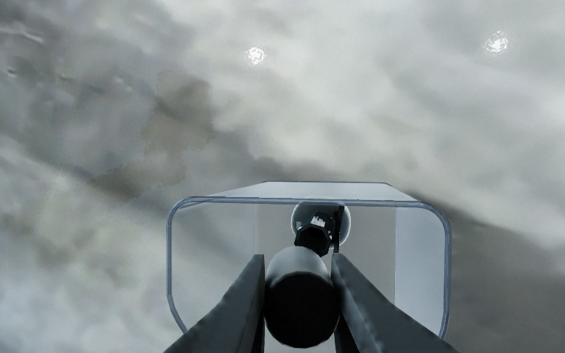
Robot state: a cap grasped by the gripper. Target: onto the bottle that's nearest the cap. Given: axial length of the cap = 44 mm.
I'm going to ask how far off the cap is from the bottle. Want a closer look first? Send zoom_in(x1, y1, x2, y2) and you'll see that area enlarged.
zoom_in(200, 183, 370, 353)
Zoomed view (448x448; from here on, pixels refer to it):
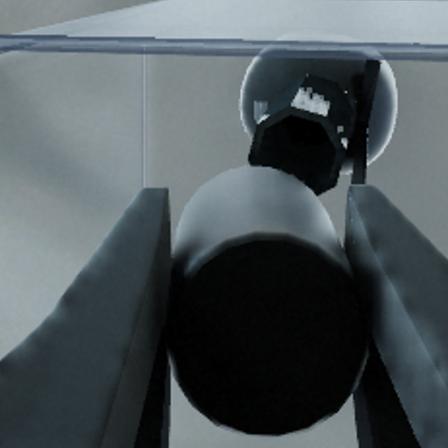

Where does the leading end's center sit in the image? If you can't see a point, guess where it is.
(254, 243)

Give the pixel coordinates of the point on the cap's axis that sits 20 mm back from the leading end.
(259, 277)

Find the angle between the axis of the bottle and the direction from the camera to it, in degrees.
12

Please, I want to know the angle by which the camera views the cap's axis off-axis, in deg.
11

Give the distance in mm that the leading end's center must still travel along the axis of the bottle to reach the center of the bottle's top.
Can't tell exactly from nearly end-on: probably 22 to 40 mm. A side view would help.

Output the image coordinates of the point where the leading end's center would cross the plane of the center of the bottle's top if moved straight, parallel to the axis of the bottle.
(279, 187)

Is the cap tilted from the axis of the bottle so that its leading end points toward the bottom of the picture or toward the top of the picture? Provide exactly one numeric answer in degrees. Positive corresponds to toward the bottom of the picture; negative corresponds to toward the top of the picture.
5

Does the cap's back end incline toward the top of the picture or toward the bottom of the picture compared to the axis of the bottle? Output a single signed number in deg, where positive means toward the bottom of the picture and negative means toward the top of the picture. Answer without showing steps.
-5

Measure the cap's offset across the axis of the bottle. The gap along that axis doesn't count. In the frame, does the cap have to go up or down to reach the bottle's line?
It has to go up in the frame.

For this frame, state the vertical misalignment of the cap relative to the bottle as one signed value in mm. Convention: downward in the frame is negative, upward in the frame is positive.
-5.5 mm

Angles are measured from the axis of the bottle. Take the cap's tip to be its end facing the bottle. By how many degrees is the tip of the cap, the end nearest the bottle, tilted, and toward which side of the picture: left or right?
9° to the left

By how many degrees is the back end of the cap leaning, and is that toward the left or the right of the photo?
9°, toward the right.

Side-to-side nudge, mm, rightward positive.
2.7 mm

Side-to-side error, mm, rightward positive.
-2.7 mm
